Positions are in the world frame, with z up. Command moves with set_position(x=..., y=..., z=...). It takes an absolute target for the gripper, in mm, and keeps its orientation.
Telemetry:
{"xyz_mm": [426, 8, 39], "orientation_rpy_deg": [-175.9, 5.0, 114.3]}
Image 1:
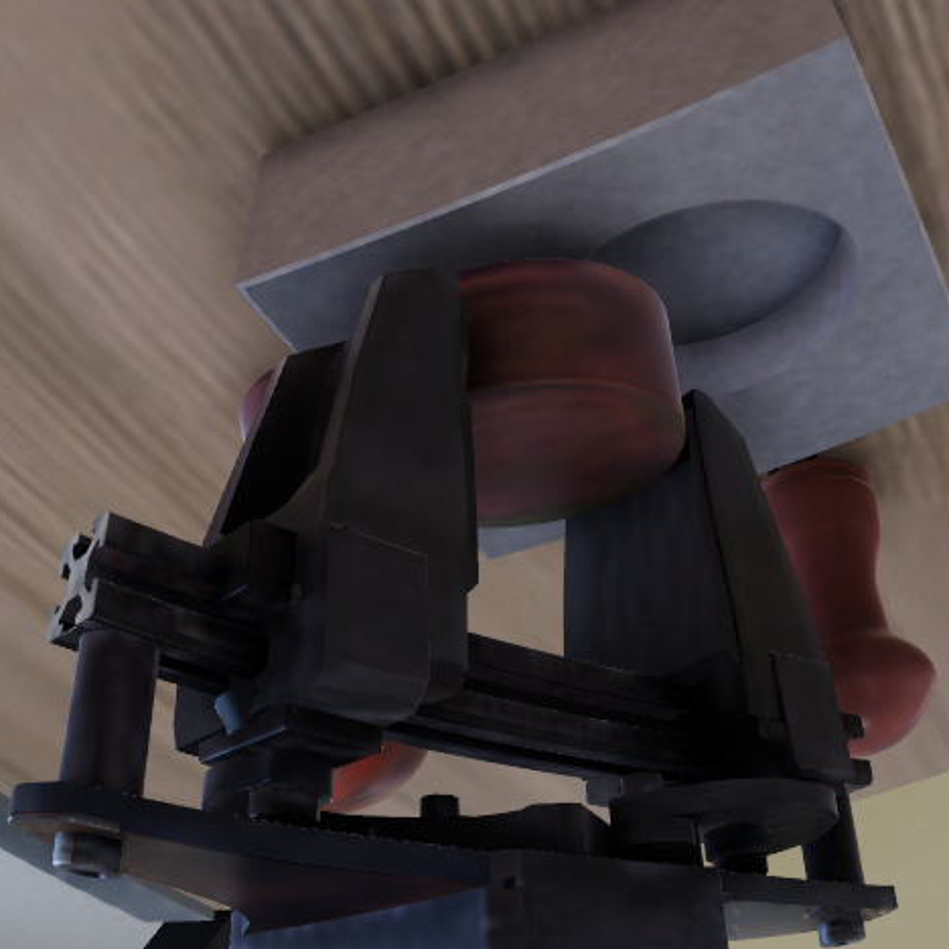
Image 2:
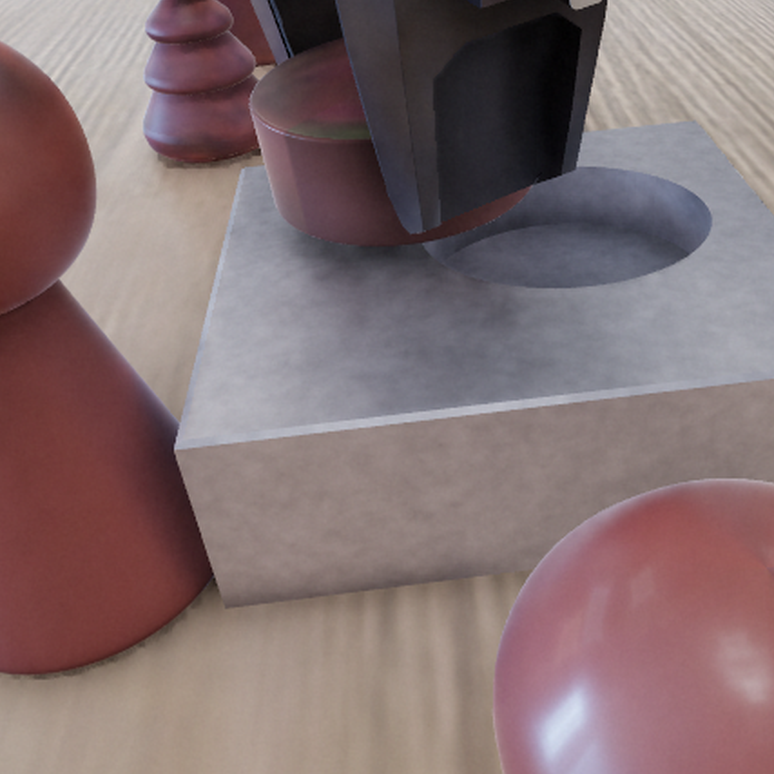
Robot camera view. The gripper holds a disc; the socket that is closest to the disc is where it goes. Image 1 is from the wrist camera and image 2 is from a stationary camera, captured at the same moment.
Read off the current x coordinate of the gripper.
426 mm

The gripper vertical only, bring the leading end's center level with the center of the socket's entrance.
set_position(x=426, y=8, z=35)

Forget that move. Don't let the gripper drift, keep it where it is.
set_position(x=426, y=8, z=39)
